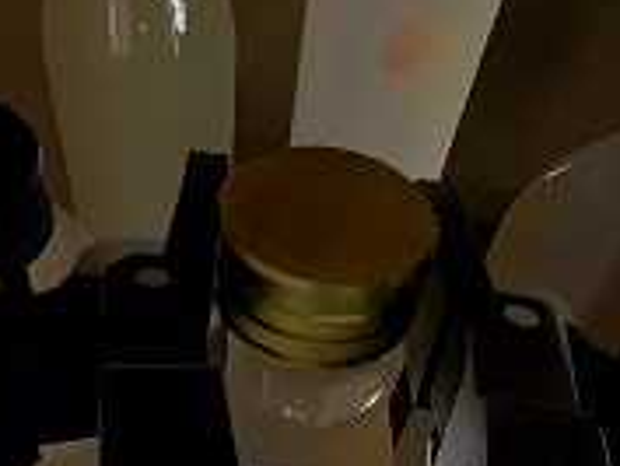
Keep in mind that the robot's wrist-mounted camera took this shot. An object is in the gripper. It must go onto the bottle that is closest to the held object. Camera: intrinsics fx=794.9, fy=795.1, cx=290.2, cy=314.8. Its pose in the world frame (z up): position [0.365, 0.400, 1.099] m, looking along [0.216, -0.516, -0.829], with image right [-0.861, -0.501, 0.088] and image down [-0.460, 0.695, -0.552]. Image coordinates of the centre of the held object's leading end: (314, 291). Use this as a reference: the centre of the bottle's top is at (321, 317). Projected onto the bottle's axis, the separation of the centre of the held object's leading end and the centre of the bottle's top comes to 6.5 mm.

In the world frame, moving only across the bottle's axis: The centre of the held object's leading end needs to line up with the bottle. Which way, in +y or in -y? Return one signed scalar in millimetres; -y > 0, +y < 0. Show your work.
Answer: Move right ≈ 2.1 mm, along [-0.94, -0.33, 0.00]
Move away from the camera ≈ -0.4 mm, along [0.33, -0.94, 0.00]
y: 2.1 × -0.33 + -0.4 × -0.94 = -0.3 mm
So: 0.3
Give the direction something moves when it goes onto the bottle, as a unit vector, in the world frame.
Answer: [0.00, 0.00, -1.00]
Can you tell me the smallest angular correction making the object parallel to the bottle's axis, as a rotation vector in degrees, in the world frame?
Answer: [-8, -3, 0]
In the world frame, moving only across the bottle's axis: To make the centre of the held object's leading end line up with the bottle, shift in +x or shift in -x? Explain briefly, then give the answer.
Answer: Move right ≈ 2.1 mm, along [-0.94, -0.33, 0.00]
Move away from the camera ≈ -0.4 mm, along [0.33, -0.94, 0.00]
x: 2.1 × -0.94 + -0.4 × 0.33 = -2.1 mm
So: -x
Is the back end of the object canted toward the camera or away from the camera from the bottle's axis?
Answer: away
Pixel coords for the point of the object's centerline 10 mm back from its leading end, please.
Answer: (322, 247)
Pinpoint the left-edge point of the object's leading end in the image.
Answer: (213, 270)
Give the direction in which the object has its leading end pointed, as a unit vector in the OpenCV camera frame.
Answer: [-0.11, 0.67, 0.73]
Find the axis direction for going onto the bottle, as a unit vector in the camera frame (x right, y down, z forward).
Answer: [-0.09, 0.55, 0.83]
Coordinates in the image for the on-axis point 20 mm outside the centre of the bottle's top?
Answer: (337, 245)
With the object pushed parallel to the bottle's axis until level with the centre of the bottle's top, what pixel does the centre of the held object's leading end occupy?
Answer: (309, 312)
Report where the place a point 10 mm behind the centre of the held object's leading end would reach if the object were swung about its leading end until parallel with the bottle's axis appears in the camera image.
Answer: (321, 254)
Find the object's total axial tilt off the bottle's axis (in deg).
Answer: 9°
